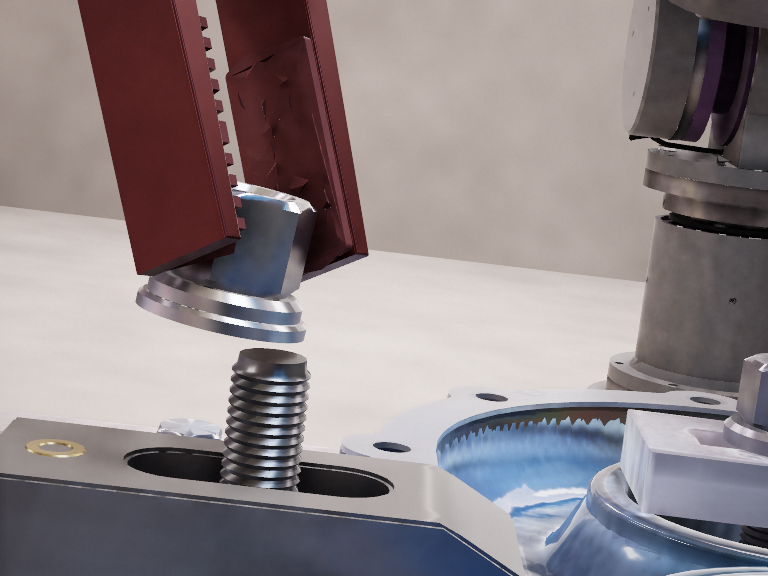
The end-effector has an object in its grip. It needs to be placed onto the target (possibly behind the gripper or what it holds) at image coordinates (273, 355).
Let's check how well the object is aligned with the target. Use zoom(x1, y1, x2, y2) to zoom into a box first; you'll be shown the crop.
zoom(100, 140, 380, 420)
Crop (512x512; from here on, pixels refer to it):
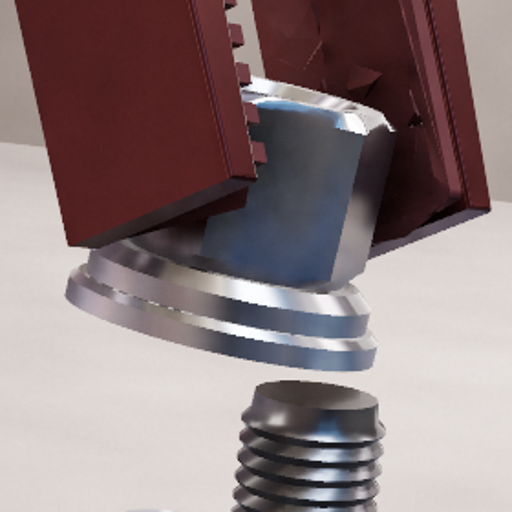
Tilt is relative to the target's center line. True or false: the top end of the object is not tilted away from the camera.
False
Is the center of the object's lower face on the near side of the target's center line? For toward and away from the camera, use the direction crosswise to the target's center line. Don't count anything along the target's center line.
no
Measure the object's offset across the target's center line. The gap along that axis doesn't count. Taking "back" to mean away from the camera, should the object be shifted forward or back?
forward
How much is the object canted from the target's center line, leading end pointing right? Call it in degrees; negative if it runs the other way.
-7
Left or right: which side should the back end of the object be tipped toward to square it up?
Left
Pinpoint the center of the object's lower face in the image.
(219, 328)
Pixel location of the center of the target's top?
(317, 394)
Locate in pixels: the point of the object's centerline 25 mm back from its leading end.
(275, 89)
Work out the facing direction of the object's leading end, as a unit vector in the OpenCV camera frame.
[-0.24, 0.97, 0.11]
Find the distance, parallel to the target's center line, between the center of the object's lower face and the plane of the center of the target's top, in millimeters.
4.7 mm
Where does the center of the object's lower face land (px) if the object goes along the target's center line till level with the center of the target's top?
(214, 374)
